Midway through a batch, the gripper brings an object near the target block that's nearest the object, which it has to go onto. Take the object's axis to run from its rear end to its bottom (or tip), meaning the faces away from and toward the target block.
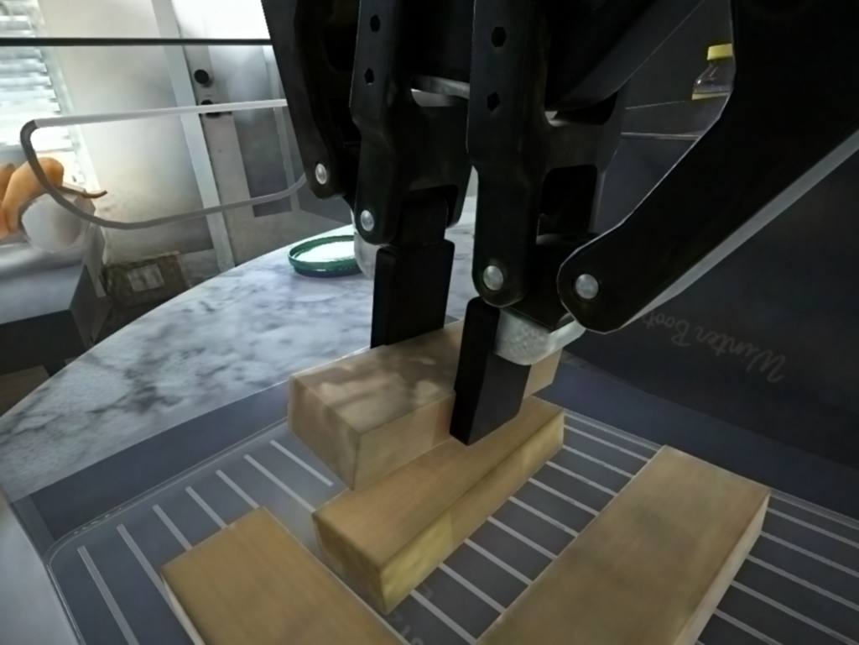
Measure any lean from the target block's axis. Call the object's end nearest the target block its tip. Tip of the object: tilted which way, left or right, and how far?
13° to the left

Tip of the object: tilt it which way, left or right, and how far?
13° to the right

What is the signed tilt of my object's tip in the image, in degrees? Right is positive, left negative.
-13°

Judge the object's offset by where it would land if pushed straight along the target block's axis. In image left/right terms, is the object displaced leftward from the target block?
Yes

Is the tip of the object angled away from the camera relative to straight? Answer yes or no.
yes

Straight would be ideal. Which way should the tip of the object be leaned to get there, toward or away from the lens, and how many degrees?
Toward the lens, 2°

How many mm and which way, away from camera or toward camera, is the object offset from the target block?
3 mm away from the camera.
